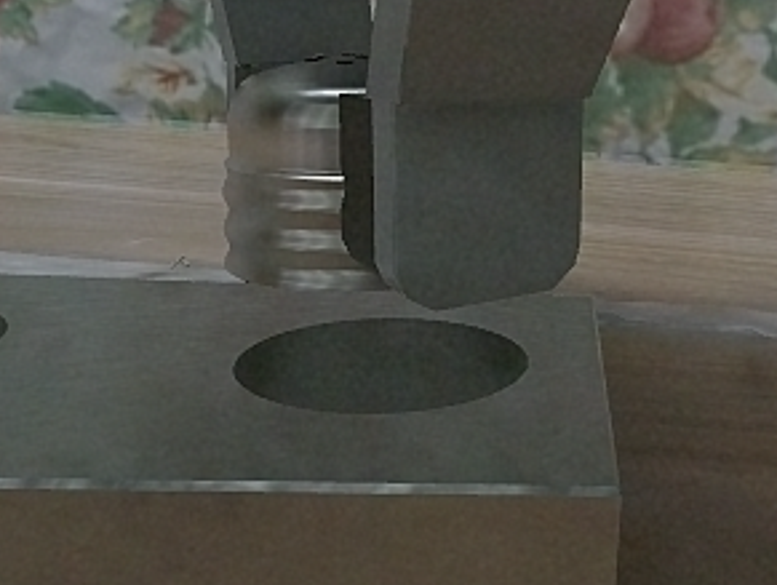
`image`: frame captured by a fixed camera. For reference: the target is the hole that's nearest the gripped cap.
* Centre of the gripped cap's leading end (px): (382,250)
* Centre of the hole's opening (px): (387,359)
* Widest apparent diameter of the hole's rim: 295 px
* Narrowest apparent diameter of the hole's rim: 95 px
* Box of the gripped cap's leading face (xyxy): [224, 220, 527, 291]
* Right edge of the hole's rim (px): (527,356)
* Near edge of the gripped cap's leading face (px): (379,290)
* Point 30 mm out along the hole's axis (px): (399,109)
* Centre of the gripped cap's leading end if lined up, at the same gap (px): (392,243)
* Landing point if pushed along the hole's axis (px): (376,370)

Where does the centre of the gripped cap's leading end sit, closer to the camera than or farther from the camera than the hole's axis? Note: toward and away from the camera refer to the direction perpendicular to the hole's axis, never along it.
Closer

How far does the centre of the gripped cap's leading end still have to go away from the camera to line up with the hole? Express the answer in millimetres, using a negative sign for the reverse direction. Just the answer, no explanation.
+4

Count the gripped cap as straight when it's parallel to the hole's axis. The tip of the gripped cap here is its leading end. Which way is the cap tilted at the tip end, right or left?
Right

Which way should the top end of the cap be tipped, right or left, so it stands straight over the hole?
It should be tipped right.

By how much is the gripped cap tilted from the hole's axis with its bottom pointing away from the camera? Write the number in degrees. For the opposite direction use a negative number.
+1
